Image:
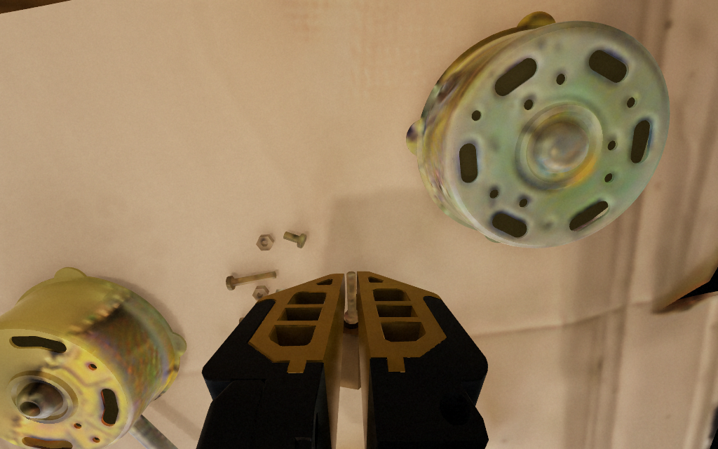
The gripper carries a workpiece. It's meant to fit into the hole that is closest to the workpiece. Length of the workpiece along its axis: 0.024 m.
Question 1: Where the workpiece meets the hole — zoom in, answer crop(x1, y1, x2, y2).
crop(310, 250, 410, 350)
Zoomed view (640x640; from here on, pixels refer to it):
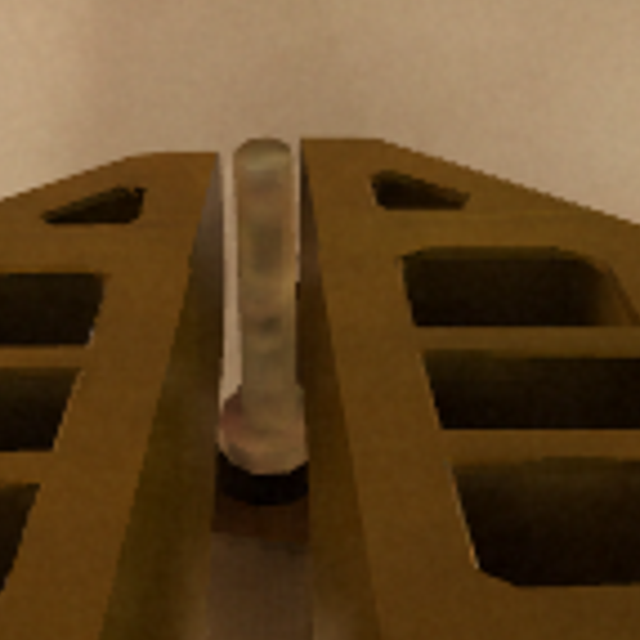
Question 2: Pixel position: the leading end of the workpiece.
[269, 439]
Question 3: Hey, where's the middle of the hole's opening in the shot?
[269, 470]
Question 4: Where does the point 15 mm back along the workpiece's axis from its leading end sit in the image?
[266, 259]
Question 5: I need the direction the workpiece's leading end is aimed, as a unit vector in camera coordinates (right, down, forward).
[0.01, 0.89, 0.45]
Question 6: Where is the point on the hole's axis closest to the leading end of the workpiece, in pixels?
[268, 445]
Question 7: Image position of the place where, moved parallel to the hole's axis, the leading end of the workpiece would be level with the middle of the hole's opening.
[270, 464]
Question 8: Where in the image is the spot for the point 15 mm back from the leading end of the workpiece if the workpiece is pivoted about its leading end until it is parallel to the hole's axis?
[267, 241]
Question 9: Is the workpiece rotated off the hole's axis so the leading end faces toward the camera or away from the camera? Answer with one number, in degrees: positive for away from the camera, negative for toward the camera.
+8
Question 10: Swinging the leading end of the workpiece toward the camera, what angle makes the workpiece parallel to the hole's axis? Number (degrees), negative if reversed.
+8
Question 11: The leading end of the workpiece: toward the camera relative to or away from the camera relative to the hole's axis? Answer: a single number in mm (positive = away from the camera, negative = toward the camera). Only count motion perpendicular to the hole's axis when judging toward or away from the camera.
+0.6
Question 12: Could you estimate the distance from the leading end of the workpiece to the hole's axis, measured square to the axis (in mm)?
0.6
